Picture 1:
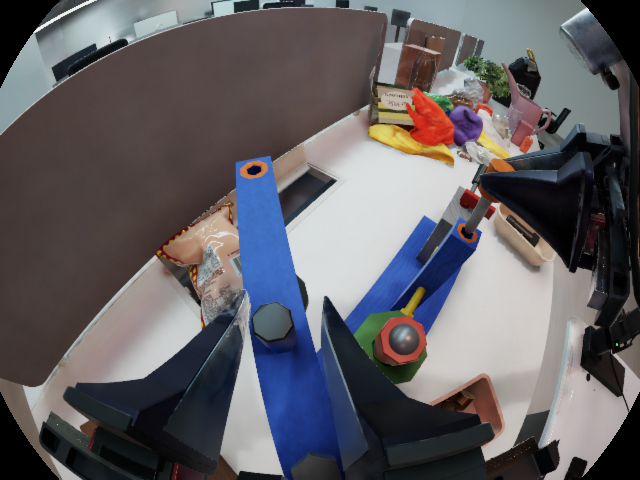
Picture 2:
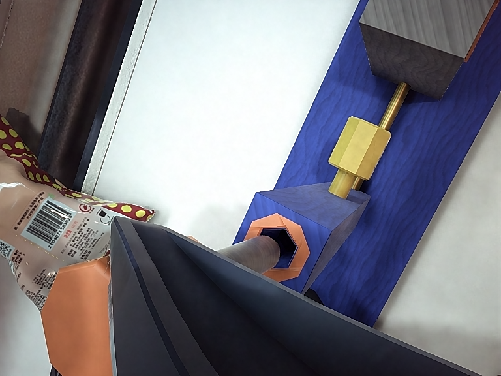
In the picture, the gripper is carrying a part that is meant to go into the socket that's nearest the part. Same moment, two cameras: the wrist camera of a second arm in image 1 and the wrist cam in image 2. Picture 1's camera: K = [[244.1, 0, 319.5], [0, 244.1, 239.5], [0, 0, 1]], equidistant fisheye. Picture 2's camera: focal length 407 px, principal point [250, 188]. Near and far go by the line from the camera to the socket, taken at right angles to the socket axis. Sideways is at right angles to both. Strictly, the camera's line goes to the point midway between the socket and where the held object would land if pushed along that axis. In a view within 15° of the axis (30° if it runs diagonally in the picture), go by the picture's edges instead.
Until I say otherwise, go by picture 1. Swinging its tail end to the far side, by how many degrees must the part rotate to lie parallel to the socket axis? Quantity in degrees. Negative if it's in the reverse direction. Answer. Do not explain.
3
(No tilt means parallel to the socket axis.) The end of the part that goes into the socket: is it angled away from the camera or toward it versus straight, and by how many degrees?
Away from the camera, 3°
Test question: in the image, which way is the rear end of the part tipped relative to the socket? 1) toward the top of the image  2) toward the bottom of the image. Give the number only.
1
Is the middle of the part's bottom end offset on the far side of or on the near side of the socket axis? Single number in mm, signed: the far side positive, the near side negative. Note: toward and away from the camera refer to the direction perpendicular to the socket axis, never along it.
-0.5
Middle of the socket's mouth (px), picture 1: [467, 232]
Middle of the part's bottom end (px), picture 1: [468, 231]
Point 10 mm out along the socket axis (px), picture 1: [473, 225]
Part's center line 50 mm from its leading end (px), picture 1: [492, 188]
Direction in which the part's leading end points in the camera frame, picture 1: [0.05, 0.59, 0.81]
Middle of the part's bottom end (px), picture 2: [270, 249]
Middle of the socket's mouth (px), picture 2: [274, 248]
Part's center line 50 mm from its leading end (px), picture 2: [170, 295]
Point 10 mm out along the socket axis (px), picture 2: [264, 254]
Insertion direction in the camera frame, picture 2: [0.34, -0.03, 0.94]
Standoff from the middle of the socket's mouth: 2.3 mm
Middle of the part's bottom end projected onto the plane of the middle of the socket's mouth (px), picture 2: [272, 248]
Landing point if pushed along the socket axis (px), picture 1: [466, 232]
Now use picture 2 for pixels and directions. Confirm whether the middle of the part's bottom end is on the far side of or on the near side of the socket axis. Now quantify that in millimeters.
Far side, 0.7 mm
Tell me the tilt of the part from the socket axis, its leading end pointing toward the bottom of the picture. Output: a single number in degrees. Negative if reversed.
3
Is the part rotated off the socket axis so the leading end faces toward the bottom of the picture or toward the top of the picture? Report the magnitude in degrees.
Down, 3°
